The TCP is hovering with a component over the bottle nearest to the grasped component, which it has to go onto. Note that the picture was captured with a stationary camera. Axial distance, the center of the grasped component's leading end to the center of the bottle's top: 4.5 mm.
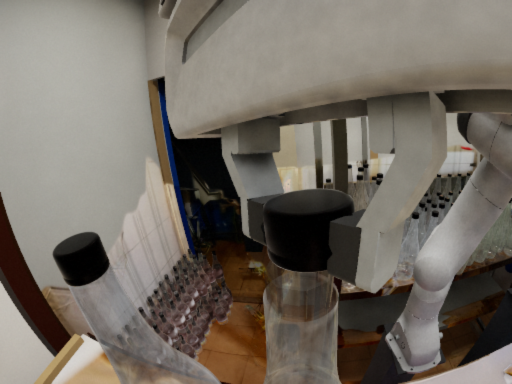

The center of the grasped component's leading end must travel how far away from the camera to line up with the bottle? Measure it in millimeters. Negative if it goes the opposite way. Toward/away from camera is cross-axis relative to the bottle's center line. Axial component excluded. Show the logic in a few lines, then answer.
Lower end at [311, 248], bottle at [300, 267]
Gap along the axis ≈ 4.5 mm
Pushed straight on, it lands at [311, 258]
Its miss has a component of 8.2 px further from the camera
Scale that way ≈ 1.69 px/mm
Offset = 8.2 / 1.69 = 4.9 mm
=> -4.9
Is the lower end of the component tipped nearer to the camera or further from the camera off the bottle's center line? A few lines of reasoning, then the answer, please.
If it were straight, the component would be seen about 57° from end-on
It's seen about 61° from end-on
Its tail end leans 61 - 57 = 4° further from the camera, so its lower end points nearer to the camera
=> nearer
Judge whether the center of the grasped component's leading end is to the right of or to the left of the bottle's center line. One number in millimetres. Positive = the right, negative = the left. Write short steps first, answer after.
Lower end at [311, 248], bottle at [300, 267]
Gap along the axis ≈ 4.5 mm
Pushed straight on, it lands at [311, 258]
Its miss has a component of 11.1 px to the right
Scale that way ≈ 2.89 px/mm
Offset = 11.1 / 2.89 = 3.8 mm
=> 3.8
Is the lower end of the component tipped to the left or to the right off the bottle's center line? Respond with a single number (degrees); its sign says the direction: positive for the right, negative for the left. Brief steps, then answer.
Lower end at [311, 248]
10 mm back along its center line: [309, 221]
If it were straight, that would be at [310, 222]
The difference has a component of 1.4 px to the left
At about 3.04 px/mm, that's 1.4 / 3.04 = 0.5 mm
Its tail end leans asin(0.5 / 10) = 3° that way, so its lower end points to the right
=> 3
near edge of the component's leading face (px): [312, 273]
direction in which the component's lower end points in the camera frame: [0.14, 0.96, 0.24]
